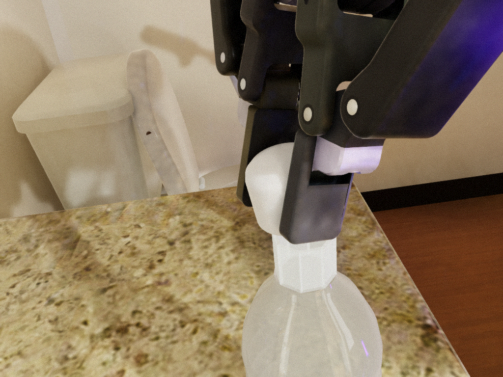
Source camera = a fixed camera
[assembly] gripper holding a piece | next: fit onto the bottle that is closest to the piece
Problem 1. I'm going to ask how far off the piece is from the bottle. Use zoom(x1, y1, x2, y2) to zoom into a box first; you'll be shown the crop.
zoom(230, 120, 400, 290)
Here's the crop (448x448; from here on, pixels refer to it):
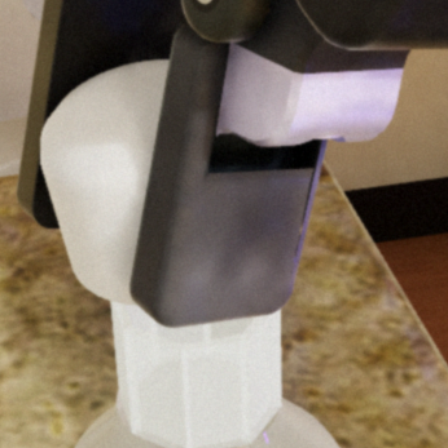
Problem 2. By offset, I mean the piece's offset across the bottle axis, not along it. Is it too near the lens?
No
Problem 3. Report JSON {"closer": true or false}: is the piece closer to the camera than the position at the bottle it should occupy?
{"closer": false}
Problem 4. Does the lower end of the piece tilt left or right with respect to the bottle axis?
right
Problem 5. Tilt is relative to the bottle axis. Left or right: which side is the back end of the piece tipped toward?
Left
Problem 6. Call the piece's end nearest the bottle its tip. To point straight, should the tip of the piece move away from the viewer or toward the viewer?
toward
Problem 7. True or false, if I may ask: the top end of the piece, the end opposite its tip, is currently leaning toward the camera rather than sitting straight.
True
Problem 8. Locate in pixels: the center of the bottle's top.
[193, 297]
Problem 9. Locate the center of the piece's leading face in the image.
[170, 239]
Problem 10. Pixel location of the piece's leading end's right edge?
[272, 221]
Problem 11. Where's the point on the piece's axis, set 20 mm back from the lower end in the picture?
[139, 120]
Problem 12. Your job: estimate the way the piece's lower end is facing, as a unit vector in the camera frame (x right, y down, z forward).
[0.25, 0.81, 0.54]
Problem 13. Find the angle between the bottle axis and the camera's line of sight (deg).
54°
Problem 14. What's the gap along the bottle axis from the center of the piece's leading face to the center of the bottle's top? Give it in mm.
5 mm
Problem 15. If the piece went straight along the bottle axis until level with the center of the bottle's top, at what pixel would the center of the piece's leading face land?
[171, 269]
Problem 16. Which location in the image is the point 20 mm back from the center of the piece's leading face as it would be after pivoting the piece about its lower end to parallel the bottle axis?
[162, 112]
